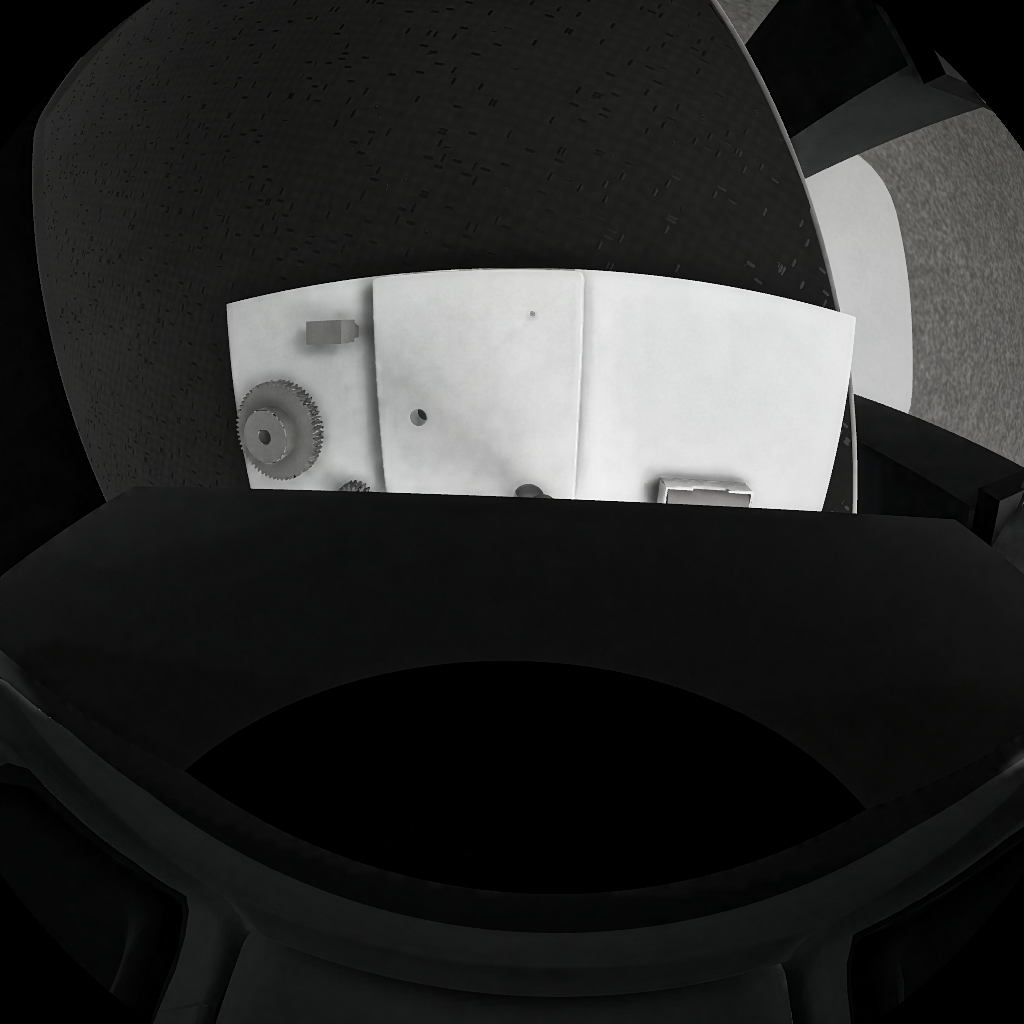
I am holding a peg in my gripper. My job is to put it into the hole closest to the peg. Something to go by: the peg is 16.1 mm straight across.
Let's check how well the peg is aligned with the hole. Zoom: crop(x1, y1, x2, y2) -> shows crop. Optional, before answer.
crop(480, 460, 590, 570)
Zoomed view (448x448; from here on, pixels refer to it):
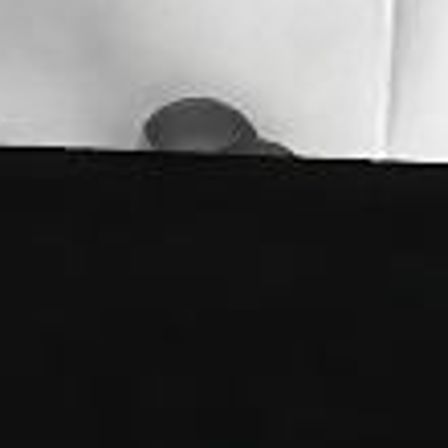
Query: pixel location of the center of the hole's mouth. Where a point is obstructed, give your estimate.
[197, 157]
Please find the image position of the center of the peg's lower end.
[254, 198]
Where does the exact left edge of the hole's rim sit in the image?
[134, 150]
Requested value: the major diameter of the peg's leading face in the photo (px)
124 px
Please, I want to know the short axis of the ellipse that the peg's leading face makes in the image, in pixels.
119 px
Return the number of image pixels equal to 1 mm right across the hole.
7.6
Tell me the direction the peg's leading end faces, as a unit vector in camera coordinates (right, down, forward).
[0.08, -0.28, 0.96]
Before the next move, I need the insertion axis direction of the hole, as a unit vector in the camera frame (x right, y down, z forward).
[0.10, -0.41, 0.90]
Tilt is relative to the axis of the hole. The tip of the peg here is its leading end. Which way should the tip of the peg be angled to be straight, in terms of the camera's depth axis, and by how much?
Toward the camera, 8°
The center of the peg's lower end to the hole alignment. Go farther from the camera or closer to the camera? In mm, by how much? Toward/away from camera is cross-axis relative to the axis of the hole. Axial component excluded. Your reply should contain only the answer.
closer, 2.3 mm
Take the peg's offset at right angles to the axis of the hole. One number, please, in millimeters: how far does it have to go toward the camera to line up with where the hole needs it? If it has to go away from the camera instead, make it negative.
+2.3 mm
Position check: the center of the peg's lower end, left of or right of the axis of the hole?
right
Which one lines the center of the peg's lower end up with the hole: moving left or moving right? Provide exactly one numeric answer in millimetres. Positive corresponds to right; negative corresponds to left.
-8.0
